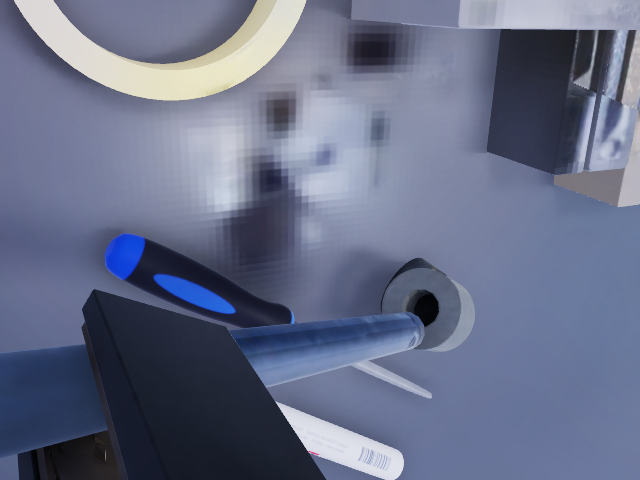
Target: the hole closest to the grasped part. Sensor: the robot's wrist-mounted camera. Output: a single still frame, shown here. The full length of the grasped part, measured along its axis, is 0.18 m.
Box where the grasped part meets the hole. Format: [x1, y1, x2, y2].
[310, 240, 480, 410]
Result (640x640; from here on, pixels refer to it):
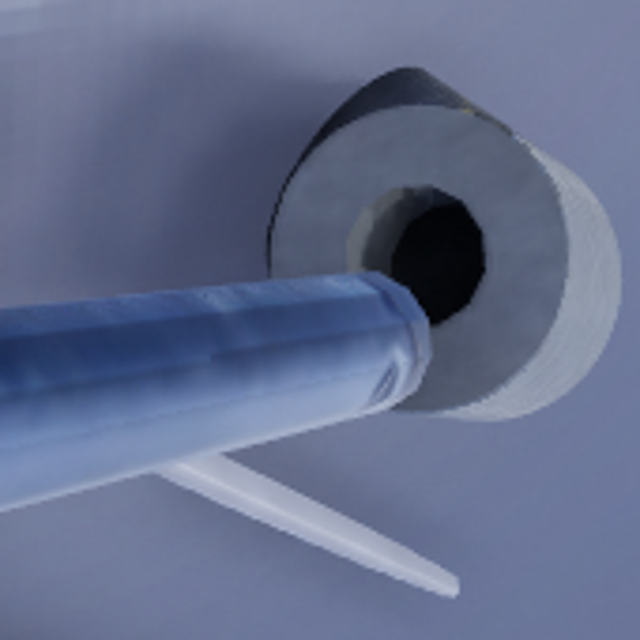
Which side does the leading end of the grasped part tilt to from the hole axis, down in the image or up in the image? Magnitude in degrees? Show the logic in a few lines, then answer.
Leading end at [364, 341]
50 mm back along its center line: [168, 376]
If it were straight, that would be at [191, 305]
The difference has a component of 75.3 px down in the image
At about 12.26 px/mm, that's 75.3 / 12.26 = 6.1 mm
Its rear end leans asin(6.1 / 50) = 7° that way, so its leading end points up in the image
=> Up, 7°
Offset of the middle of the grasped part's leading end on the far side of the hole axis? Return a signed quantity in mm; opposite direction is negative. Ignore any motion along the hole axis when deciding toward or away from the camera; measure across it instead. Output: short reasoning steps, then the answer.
Leading end at [364, 341], hole at [415, 256]
Gap along the axis ≈ 21.8 mm
Pushed straight in, it lands at [421, 352]
Its miss has a component of 30.6 px toward the camera
Scale that way ≈ 8.94 px/mm
Offset = 30.6 / 8.94 = 3.4 mm
=> -3.4
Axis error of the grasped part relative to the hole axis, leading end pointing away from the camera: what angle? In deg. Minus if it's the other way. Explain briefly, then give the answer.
Leading end at [364, 341]
50 mm back along its center line: [168, 376]
If it were straight, that would be at [191, 305]
The difference has a component of 5.6 px away from the camera
At about 11.43 px/mm, that's 5.6 / 11.43 = 0.5 mm
Its rear end leans asin(0.5 / 50) = 1° that way, so its leading end points toward the camera
=> -1
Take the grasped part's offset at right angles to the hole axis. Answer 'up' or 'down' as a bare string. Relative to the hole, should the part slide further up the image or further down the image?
up
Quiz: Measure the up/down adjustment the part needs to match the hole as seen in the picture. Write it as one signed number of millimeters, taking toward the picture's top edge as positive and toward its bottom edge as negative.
+10.0 mm
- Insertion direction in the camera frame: [0.41, 0.19, 0.89]
